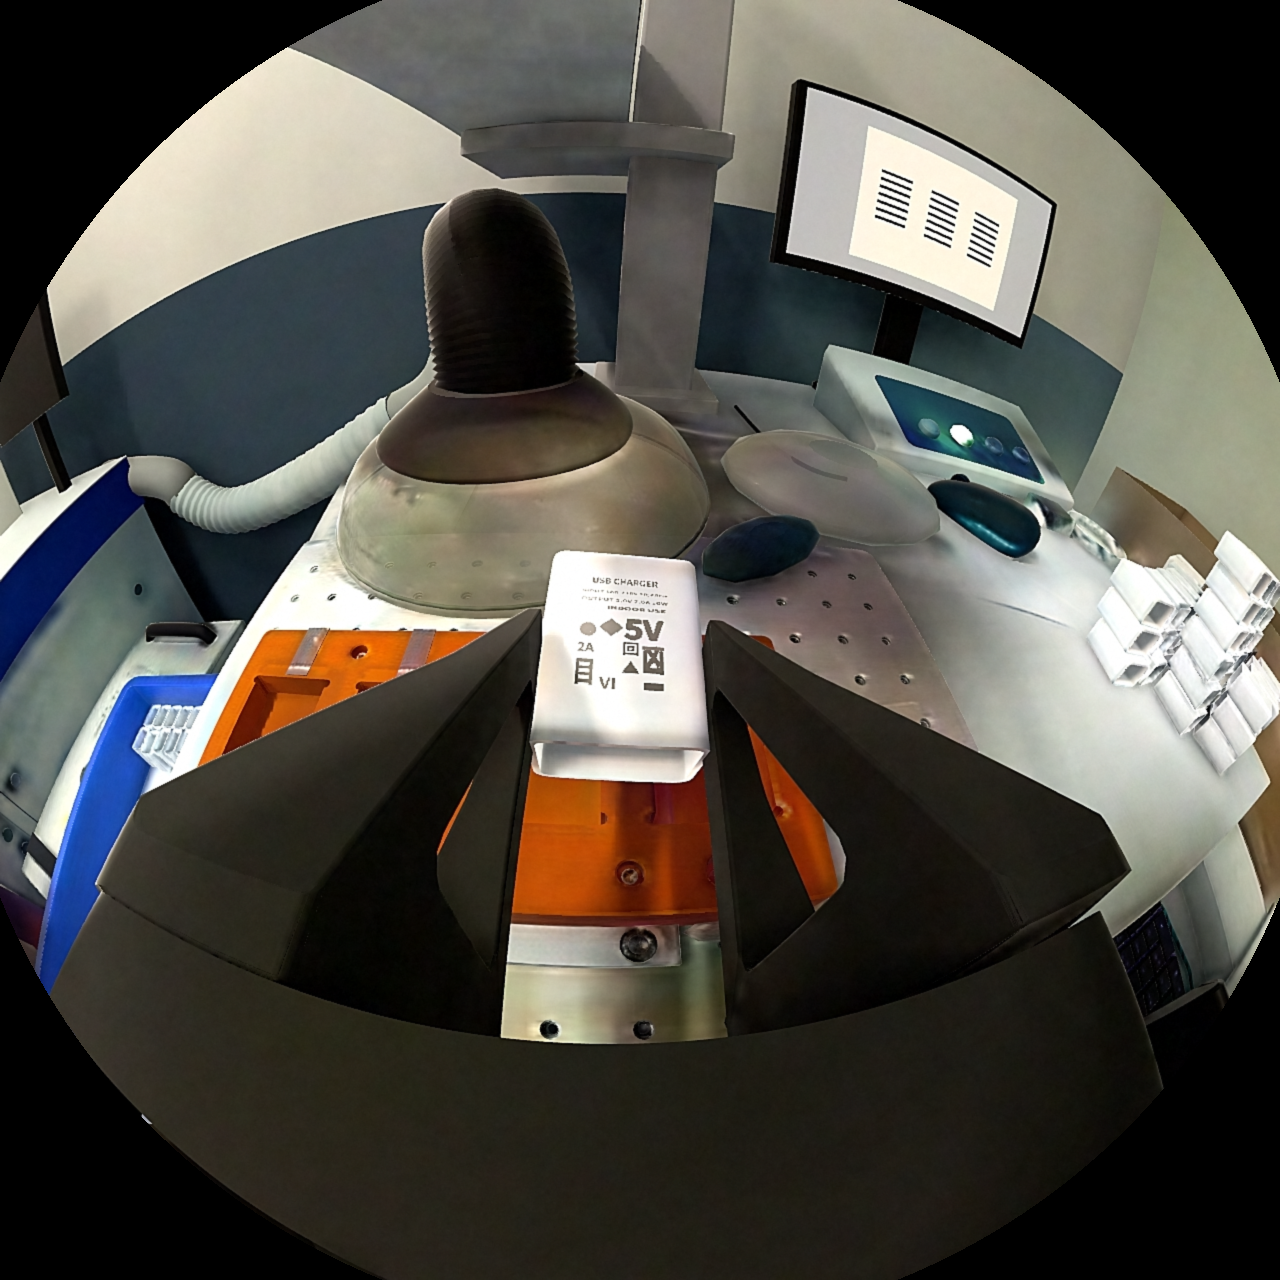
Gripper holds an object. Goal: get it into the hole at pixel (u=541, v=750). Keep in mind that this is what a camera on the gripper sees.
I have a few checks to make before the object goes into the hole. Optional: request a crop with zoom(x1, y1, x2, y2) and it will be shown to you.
zoom(410, 490, 890, 970)
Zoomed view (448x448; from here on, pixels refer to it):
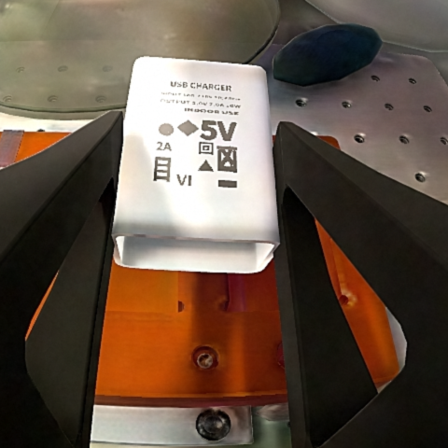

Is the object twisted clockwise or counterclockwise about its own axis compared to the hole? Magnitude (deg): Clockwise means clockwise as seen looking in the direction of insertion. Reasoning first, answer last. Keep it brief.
Across its lower end, its midline runs from (127, 180) to (254, 188)
Matched to the hole, that would run from (127, 182) to (254, 186)
So it's rolled about 2° clockwise
Answer: 2° clockwise

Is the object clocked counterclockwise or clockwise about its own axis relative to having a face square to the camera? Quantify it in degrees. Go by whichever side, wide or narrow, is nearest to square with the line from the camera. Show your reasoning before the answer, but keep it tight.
Across its lower end, its midline runs from (127, 180) to (254, 188)
Square to the camera, that would run from (128, 173) to (254, 195)
So it's rolled about 7° counterclockwise
Answer: 7° counterclockwise

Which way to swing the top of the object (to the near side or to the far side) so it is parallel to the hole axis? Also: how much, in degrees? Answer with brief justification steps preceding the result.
If it were straight, the object would be seen about 38° from end-on
It's seen about 27° from end-on
Its top leans 38 - 27 = 11° to the near side, so its lower end points to the far side
Answer: 11° to the far side

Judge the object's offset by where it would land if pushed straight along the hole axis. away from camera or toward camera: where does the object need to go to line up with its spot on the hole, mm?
away from camera, 3.7 mm

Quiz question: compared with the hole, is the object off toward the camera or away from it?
Toward it
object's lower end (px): (191, 184)
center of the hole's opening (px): (122, 242)
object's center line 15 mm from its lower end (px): (196, 155)
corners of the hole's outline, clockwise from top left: (74, 182), (183, 185), (183, 313), (53, 307)
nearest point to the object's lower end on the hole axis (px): (111, 178)
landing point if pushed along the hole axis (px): (188, 248)
